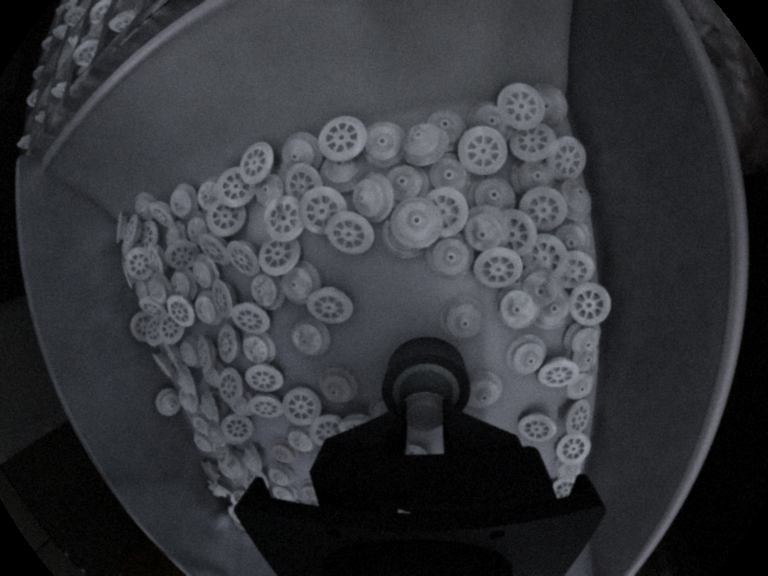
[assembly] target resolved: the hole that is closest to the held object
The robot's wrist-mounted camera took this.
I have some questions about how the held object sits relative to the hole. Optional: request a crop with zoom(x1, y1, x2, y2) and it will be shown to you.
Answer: zoom(350, 340, 480, 470)
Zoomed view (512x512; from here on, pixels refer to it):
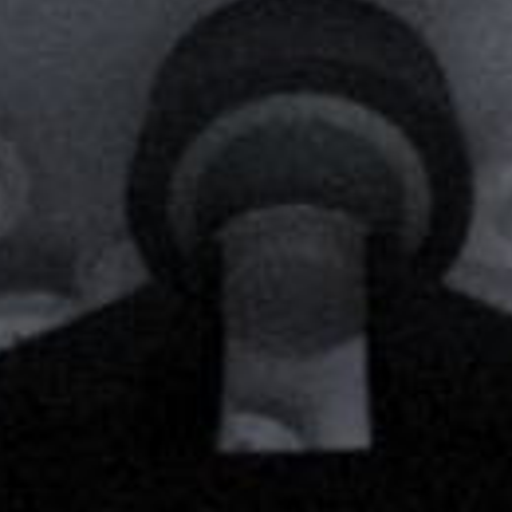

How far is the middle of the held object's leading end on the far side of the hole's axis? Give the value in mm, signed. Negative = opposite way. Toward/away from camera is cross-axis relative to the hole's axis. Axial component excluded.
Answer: 6.9

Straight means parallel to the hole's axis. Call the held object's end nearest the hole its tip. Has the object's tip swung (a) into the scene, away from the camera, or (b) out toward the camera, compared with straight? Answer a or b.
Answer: b

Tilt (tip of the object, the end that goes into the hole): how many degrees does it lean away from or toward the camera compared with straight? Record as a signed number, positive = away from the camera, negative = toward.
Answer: -8°
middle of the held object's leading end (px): [295, 275]
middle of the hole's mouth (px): [299, 210]
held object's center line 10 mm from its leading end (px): [294, 322]
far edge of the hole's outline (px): [297, 295]
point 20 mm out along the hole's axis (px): [298, 287]
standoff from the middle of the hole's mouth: 7.0 mm
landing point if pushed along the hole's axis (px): [295, 249]
